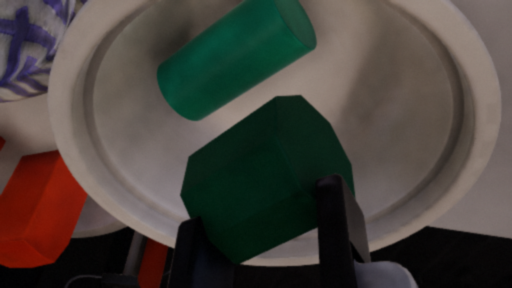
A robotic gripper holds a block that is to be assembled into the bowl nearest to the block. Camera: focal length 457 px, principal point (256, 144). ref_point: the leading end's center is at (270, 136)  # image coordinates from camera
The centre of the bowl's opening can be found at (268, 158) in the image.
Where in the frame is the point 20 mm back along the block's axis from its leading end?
(268, 181)

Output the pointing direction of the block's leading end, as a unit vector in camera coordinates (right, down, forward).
[0.05, -0.71, 0.71]

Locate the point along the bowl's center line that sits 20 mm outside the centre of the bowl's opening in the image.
(267, 202)

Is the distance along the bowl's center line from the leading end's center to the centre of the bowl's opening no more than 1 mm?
Yes

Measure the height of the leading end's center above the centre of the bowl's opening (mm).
0.9

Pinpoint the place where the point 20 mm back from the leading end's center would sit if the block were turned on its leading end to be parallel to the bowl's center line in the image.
(268, 181)

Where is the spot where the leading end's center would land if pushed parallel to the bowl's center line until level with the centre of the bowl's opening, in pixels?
(270, 134)

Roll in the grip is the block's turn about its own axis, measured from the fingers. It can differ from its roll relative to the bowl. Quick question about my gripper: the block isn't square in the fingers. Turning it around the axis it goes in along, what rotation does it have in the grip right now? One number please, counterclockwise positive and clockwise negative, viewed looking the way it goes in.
14°

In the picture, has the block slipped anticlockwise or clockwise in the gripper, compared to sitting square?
anticlockwise

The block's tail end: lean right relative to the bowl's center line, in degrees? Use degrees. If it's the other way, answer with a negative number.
0

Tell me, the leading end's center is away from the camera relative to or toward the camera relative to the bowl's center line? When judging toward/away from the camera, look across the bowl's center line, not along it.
Toward

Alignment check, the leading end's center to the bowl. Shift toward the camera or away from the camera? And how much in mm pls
12.1 mm away

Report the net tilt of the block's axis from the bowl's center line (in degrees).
1
